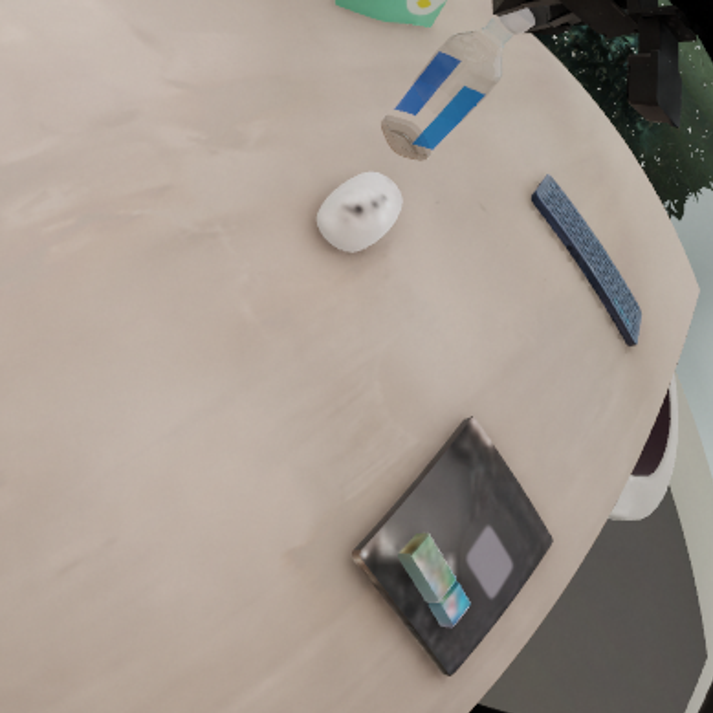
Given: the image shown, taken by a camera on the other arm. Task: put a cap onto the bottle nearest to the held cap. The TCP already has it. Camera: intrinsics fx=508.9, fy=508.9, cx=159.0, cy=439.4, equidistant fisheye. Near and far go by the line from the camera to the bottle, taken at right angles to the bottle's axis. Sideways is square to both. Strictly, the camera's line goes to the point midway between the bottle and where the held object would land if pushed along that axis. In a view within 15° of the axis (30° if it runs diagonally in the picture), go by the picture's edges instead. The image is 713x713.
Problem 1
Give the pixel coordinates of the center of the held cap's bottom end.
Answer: (508, 22)
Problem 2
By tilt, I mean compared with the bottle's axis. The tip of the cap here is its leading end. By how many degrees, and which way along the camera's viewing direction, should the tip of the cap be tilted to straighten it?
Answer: 11.6° toward the camera
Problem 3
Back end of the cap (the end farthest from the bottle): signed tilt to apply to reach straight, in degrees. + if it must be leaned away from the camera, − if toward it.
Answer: 11.6°
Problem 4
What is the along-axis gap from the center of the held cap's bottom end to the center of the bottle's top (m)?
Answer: 0.0088 m
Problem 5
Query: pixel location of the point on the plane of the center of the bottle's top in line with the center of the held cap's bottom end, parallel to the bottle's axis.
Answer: (503, 28)
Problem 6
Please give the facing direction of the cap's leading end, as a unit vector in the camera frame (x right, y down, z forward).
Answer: [-0.19, -0.07, 0.98]
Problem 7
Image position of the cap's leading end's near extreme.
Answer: (504, 26)
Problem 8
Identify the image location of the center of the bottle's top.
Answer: (502, 27)
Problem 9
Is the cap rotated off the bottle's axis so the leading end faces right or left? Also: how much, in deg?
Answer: left, 10.2°
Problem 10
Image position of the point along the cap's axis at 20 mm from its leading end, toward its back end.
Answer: (521, 13)
